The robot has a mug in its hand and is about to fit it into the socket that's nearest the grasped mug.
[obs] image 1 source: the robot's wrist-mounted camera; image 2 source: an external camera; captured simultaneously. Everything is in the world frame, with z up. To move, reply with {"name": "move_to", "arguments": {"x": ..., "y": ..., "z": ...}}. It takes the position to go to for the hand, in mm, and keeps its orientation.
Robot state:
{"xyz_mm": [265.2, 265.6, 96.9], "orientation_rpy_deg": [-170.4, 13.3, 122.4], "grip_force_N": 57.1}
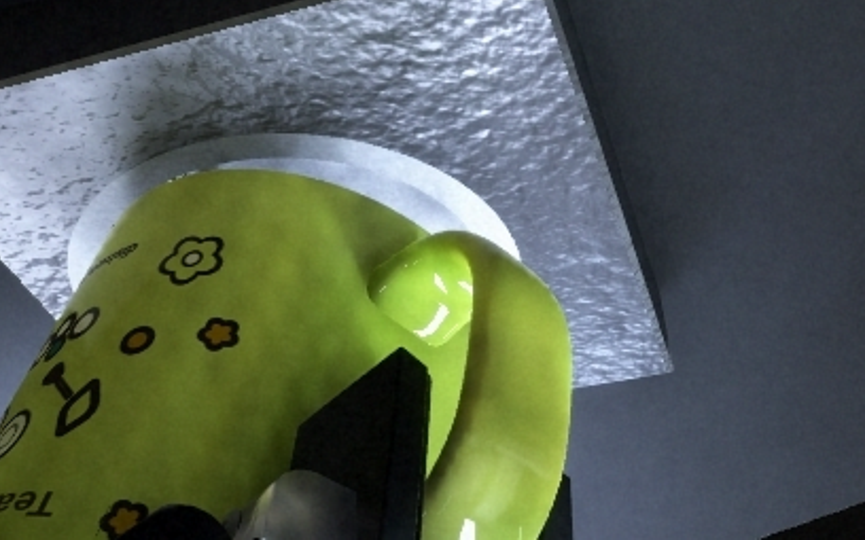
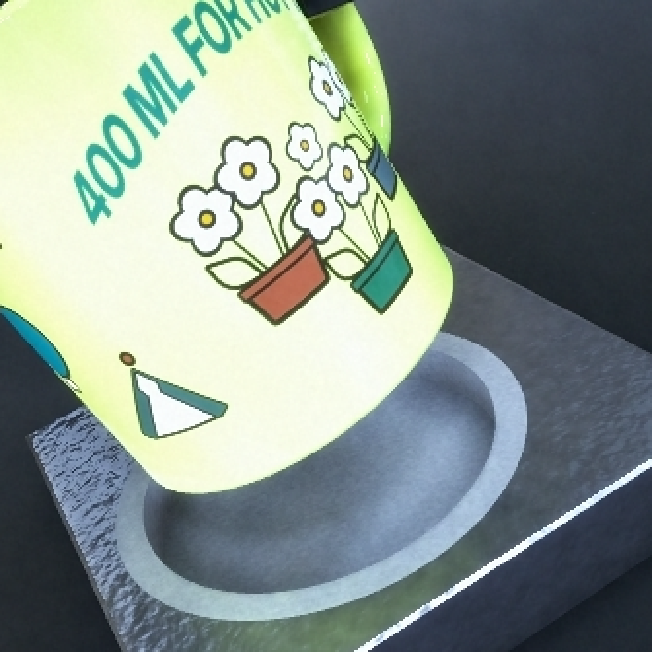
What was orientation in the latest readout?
[-170.4, 13.3, 122.4]

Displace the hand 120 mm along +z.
{"name": "move_to", "arguments": {"x": 265.2, "y": 265.6, "z": 216.9}}

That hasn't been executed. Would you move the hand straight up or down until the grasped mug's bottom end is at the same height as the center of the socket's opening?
{"name": "move_to", "arguments": {"x": 265.2, "y": 265.6, "z": 80.1}}
